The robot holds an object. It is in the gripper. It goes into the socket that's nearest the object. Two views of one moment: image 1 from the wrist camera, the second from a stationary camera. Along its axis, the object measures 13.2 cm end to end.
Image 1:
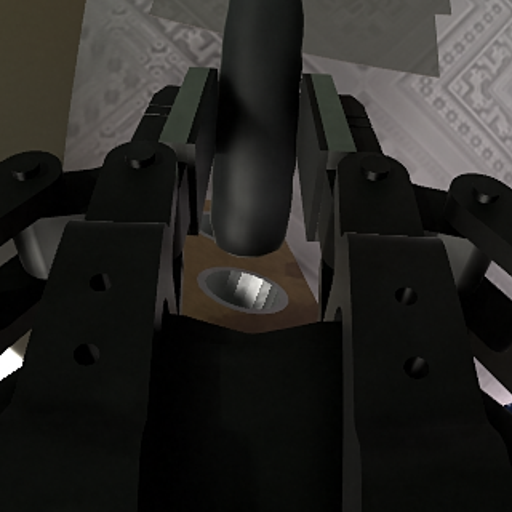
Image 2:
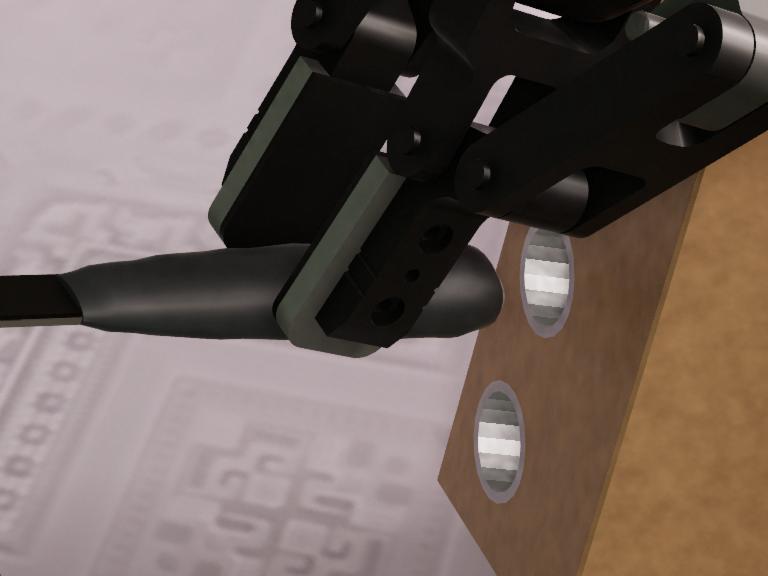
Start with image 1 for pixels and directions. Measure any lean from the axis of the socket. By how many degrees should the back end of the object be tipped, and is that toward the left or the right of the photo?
13°, toward the right.
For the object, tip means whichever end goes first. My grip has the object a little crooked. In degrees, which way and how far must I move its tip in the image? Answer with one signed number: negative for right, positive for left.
13°
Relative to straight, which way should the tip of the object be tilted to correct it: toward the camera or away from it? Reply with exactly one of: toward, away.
toward
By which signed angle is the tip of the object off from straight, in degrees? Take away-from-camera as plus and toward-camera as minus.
+2°
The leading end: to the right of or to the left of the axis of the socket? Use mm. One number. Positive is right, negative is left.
-2.9
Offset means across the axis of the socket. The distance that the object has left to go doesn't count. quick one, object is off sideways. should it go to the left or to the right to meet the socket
to the right
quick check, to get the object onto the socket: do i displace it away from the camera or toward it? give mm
toward the camera, 1.7 mm
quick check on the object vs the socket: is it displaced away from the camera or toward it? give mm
away from the camera, 1.7 mm
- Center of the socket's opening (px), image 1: [243, 289]
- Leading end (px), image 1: [246, 251]
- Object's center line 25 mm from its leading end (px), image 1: [254, 171]
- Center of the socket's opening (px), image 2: [546, 275]
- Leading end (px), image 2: [489, 286]
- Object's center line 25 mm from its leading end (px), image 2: [373, 288]
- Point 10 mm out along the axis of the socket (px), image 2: [497, 269]
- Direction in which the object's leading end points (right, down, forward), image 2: [0.86, -0.02, 0.51]
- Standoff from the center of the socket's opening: 11.6 mm
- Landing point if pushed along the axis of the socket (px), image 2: [546, 293]
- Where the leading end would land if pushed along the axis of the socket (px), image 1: [235, 282]
